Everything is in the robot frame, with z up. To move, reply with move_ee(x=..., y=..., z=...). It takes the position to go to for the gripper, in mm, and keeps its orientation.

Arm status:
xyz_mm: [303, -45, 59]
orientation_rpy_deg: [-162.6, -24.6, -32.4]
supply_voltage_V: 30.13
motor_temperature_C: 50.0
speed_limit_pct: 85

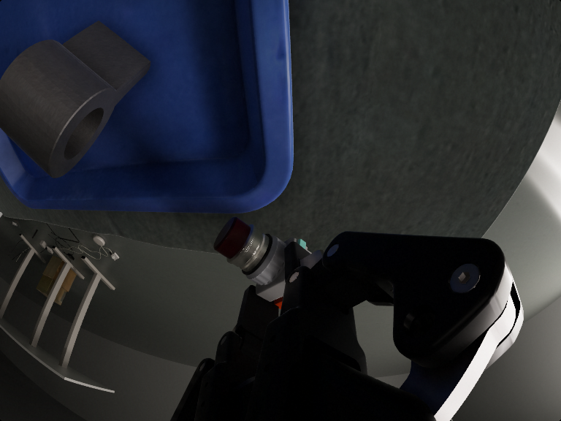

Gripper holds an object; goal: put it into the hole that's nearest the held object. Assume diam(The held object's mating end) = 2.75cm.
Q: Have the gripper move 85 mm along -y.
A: move_ee(x=303, y=-130, z=59)
